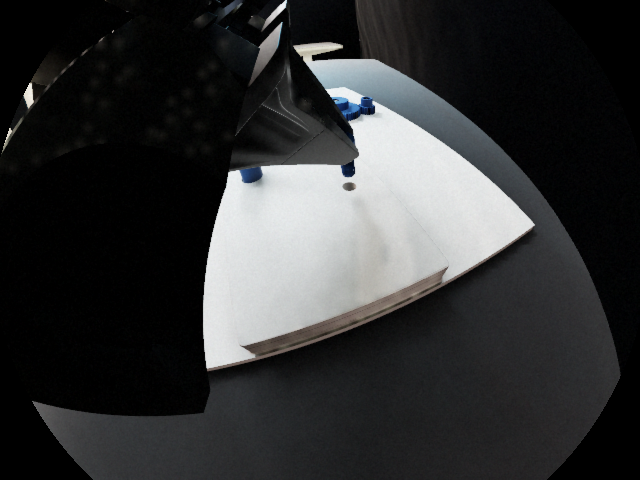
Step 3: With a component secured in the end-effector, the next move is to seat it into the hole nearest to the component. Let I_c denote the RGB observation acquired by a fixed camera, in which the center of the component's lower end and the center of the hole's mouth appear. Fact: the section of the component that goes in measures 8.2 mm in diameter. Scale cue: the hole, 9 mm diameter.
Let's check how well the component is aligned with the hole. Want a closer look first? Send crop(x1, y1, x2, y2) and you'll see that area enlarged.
crop(280, 130, 380, 230)
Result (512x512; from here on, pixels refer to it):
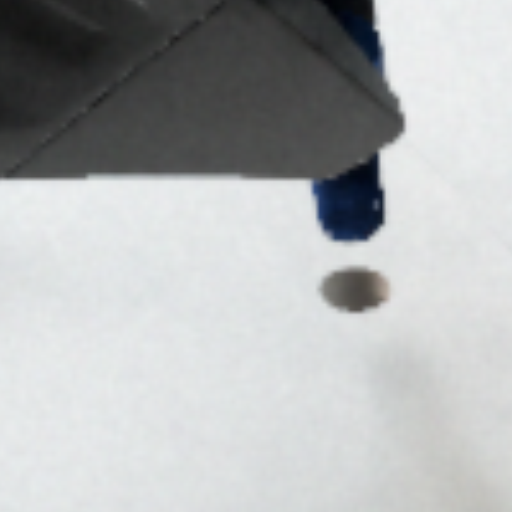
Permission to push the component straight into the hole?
Not yet. Tilt the component's tail end 6° to the right and 18° away from the viewer, pivoting on its leading end. Then guide it straight in.
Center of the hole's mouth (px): (355, 288)
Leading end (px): (352, 217)
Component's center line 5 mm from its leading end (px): (347, 191)
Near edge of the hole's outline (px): (356, 311)
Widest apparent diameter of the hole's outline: 72 px
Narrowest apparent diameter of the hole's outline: 43 px
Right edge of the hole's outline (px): (392, 288)
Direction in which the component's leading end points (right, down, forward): [0.22, 0.35, 0.91]
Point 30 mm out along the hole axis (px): (353, 75)
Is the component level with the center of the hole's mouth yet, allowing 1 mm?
No
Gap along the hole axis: 11.0 mm
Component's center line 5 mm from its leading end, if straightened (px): (352, 181)
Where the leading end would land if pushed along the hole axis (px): (353, 289)
